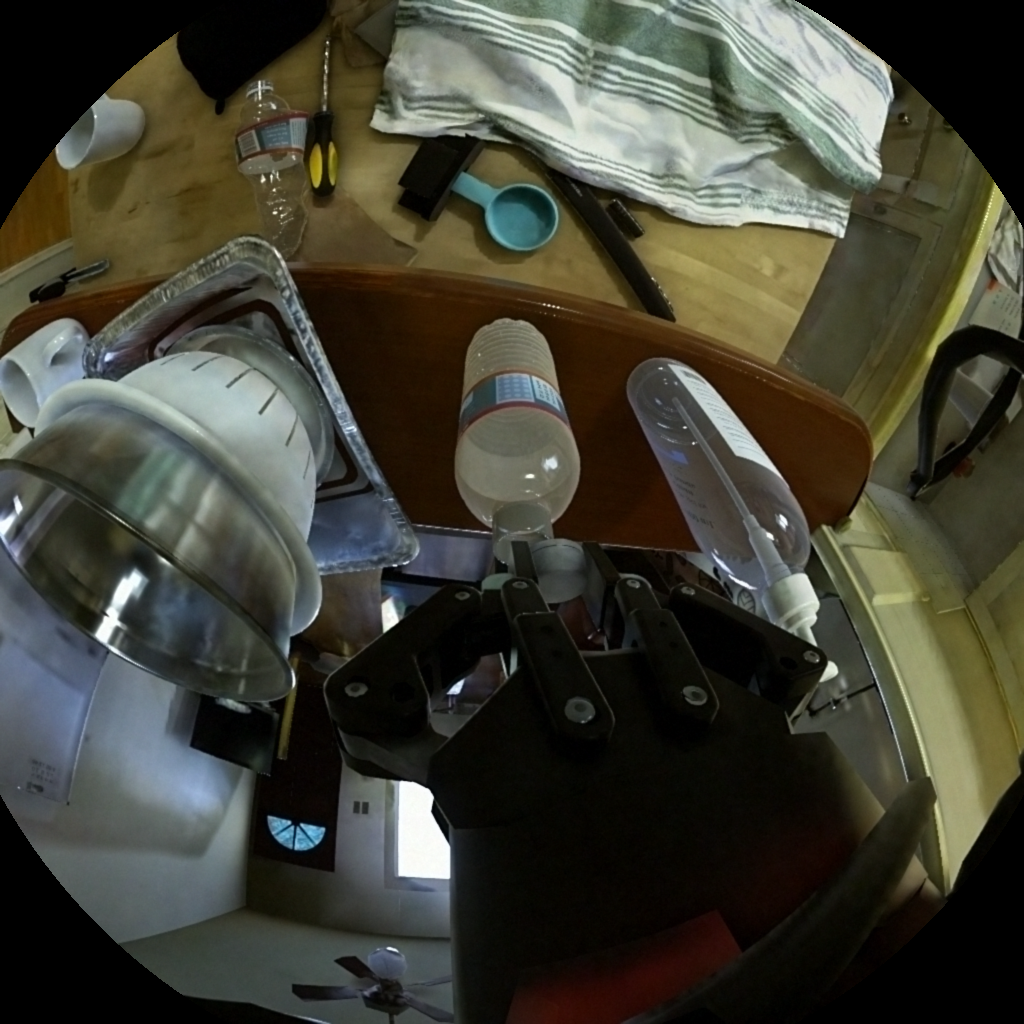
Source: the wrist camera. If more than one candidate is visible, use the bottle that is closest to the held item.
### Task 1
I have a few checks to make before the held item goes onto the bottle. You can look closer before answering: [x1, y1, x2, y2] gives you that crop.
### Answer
[470, 470, 670, 670]
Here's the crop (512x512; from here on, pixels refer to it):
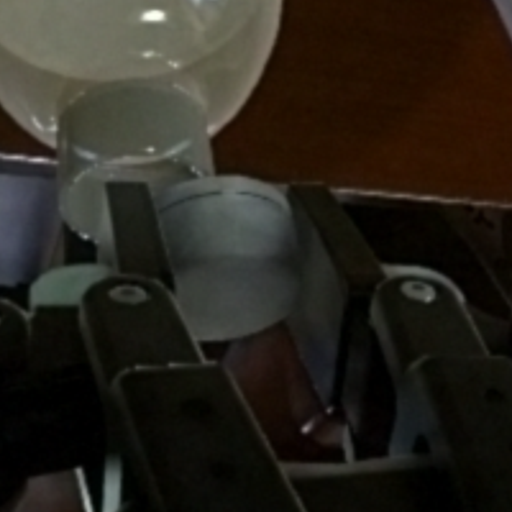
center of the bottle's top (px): [137, 201]
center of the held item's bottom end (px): [212, 225]
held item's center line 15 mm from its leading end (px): [223, 299]
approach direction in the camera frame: [-0.04, -0.72, 0.69]
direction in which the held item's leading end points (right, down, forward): [-0.06, -0.71, 0.70]
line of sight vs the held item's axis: 52.9°
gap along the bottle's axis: 1.8 mm
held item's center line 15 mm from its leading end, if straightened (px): [222, 300]
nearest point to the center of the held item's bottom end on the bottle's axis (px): [138, 210]
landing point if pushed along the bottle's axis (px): [211, 216]
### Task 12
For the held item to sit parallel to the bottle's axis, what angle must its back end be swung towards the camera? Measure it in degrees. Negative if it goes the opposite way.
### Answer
-0.6
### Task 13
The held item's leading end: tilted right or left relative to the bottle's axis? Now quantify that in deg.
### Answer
left, 1.0°
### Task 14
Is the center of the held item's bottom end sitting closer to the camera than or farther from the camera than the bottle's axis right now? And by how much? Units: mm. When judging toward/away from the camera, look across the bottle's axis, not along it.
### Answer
farther, 6.2 mm
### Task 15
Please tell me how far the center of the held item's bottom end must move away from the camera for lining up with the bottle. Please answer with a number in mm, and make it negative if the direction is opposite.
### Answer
-6.2
